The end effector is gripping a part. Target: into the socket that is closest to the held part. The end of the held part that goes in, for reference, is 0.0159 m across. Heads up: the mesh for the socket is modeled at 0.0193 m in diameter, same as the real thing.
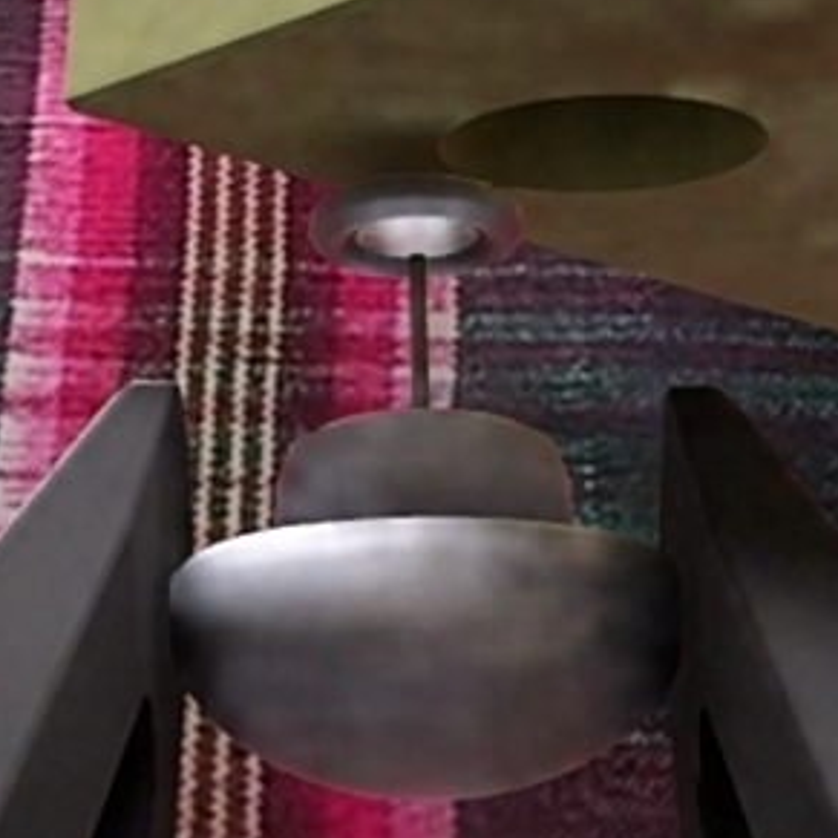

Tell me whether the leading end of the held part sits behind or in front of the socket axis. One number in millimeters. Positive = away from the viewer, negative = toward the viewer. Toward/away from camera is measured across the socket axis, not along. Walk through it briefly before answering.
Leading end at (415, 198), socket at (602, 146)
Gap along the axis ≈ 2.6 mm
Pushed straight in, it lands at (414, 155)
Its miss has a component of 3.7 px away from the viewer
Scale that way ≈ 5.0 px/mm
Offset = 3.7 / 5.0 = 0.7 mm
So: 0.7
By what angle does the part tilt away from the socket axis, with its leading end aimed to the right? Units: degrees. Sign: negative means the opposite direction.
-1
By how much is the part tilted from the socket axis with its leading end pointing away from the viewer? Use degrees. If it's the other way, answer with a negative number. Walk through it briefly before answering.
If it were straight, the part would be seen about 75° from end-on
It's seen about 70° from end-on
Its back end leans 75 - 70 = 5° toward the viewer, so its leading end points away from the viewer
So: 5
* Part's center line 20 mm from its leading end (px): (425, 571)
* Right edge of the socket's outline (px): (768, 142)
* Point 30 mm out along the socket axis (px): (644, 735)
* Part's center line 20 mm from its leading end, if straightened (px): (422, 575)
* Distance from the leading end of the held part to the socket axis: 11.1 mm
